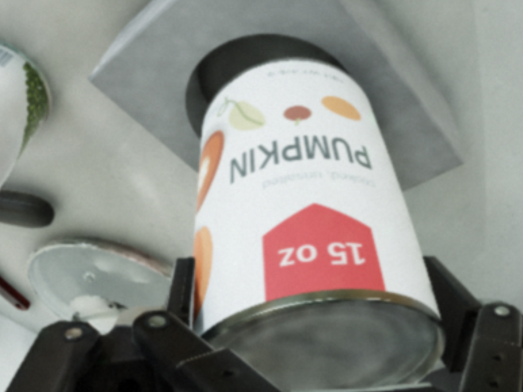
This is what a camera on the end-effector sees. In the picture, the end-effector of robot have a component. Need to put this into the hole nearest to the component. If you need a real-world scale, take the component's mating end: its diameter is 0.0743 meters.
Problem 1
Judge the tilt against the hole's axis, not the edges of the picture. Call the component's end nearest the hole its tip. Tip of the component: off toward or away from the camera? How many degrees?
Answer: Away, 4°
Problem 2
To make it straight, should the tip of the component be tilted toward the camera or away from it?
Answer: The tip should be tilted 4° toward the camera.
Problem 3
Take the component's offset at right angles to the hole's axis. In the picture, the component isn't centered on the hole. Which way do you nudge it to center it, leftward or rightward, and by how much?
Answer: Leftward, 8.6 mm
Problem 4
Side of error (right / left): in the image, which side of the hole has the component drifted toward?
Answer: Right
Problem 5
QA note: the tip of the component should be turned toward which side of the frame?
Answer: Right
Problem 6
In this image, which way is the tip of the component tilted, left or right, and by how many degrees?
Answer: Left, 10 degrees
